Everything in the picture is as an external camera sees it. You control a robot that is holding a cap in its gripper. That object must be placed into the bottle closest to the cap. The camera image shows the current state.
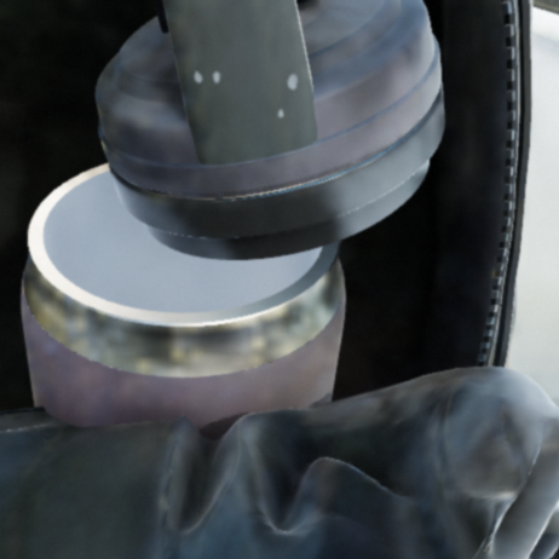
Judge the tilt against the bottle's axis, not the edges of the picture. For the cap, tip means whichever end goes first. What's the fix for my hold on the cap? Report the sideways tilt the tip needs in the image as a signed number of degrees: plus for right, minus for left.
-14°
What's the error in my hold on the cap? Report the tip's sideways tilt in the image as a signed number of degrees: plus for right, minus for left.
14°
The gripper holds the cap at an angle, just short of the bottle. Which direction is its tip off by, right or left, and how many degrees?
Right, 14 degrees
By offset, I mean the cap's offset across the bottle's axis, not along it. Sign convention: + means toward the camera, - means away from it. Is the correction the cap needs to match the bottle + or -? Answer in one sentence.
The correction is +.
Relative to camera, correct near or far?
Near
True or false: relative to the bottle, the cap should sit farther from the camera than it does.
False
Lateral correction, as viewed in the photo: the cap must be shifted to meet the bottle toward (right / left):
Left
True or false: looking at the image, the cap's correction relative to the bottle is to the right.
False
